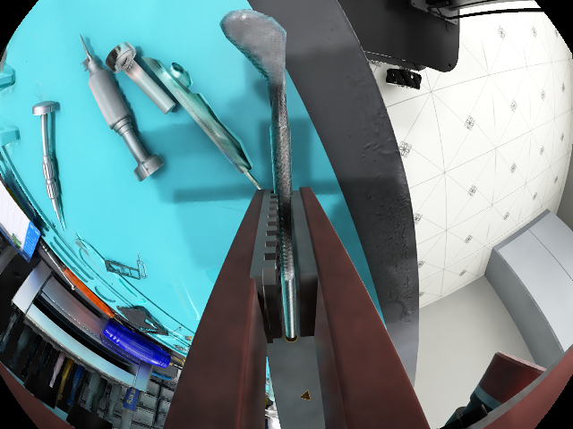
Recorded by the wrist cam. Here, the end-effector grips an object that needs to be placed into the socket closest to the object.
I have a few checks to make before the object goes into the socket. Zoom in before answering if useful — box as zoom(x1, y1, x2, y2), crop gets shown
zoom(240, 280, 340, 380)
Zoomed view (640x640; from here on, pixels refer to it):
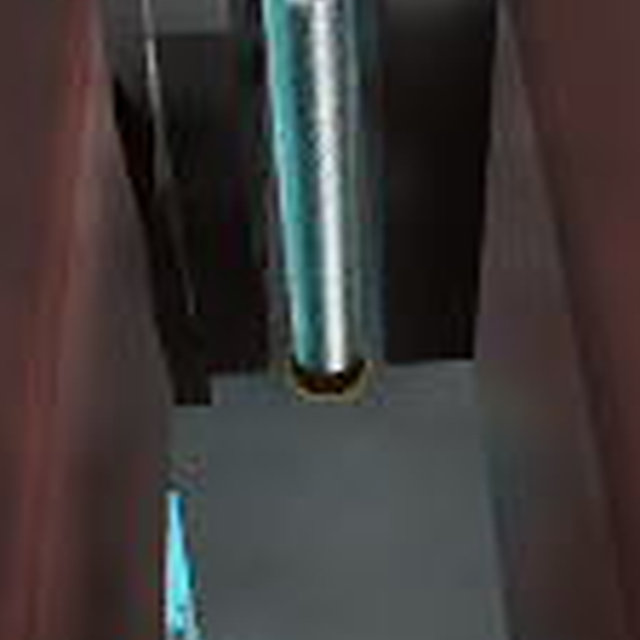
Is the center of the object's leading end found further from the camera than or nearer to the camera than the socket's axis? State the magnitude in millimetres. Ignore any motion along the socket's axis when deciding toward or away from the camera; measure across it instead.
0.8 mm further
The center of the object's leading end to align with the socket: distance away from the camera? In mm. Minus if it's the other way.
-0.8
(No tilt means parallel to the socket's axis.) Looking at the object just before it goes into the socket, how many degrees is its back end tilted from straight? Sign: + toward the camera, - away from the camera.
-4°
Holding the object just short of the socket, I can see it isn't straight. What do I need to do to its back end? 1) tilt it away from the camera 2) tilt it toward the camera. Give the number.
2
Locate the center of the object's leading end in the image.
(327, 350)
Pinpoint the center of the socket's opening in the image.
(327, 365)
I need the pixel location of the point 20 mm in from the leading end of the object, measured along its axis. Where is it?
(319, 217)
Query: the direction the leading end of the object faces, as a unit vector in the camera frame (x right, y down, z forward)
[0.04, 0.87, 0.49]
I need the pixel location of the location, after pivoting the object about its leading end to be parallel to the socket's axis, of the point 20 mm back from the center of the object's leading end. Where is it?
(326, 233)
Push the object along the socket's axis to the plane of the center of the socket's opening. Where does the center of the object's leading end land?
(327, 357)
